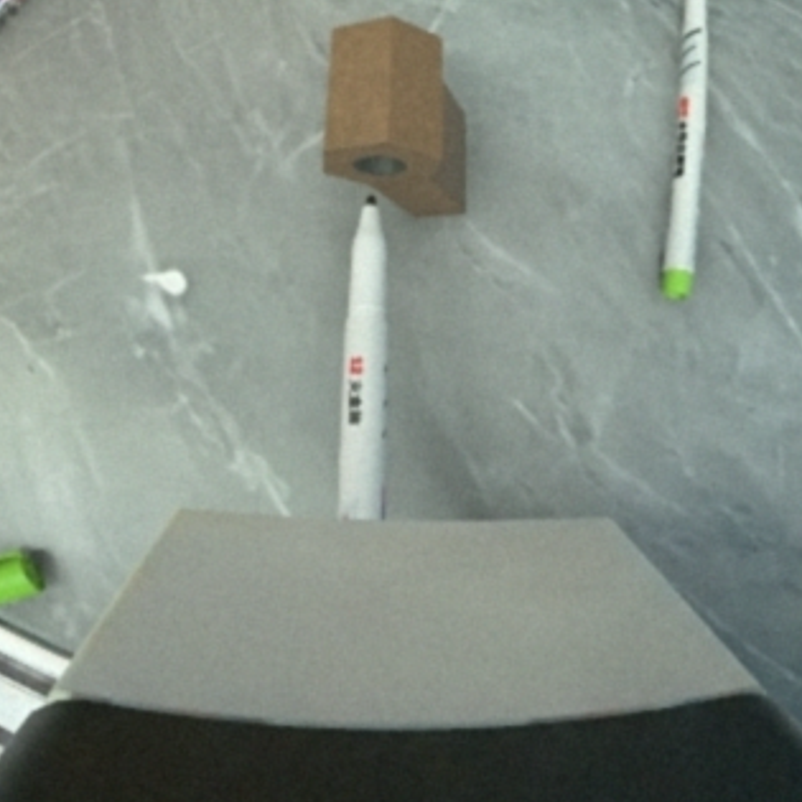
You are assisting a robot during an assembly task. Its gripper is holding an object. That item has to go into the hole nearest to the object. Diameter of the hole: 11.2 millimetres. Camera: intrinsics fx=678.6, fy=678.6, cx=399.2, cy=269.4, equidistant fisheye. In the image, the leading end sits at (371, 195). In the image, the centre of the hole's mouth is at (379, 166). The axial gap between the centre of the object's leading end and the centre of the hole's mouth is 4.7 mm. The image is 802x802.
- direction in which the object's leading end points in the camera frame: [0.02, -0.92, 0.38]
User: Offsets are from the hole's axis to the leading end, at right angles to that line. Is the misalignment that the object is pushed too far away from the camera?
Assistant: Yes
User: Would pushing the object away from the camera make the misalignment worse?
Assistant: Yes
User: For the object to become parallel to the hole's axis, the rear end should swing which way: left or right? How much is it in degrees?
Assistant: 0°
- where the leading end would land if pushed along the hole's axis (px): (372, 177)
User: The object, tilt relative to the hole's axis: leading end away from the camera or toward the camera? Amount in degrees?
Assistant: 11° away
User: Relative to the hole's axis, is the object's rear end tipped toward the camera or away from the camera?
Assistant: toward
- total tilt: 11°
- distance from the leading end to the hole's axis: 8 mm
